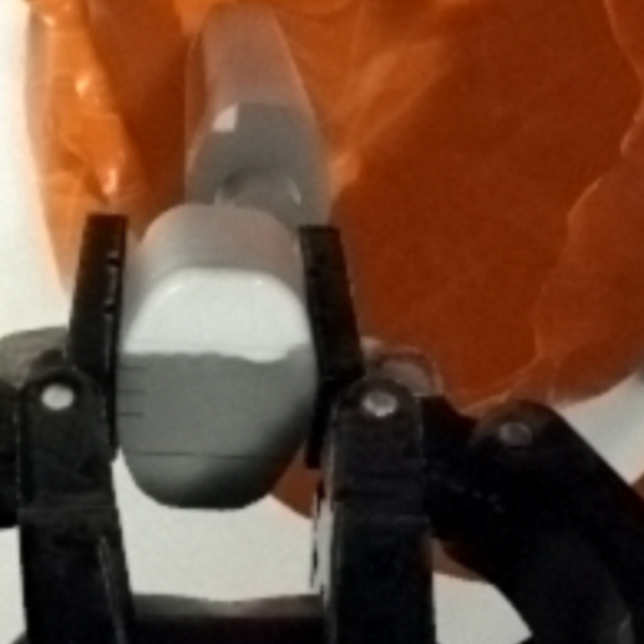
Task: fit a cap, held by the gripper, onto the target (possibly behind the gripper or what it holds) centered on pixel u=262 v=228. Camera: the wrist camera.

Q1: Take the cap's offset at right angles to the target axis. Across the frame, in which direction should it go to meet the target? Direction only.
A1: right
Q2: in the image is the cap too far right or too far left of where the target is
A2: too far left
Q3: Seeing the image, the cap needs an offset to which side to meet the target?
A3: The right
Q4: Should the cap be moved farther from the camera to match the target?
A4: Yes
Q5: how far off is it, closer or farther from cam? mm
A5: closer, 2.5 mm
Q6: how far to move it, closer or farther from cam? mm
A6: farther, 2.5 mm
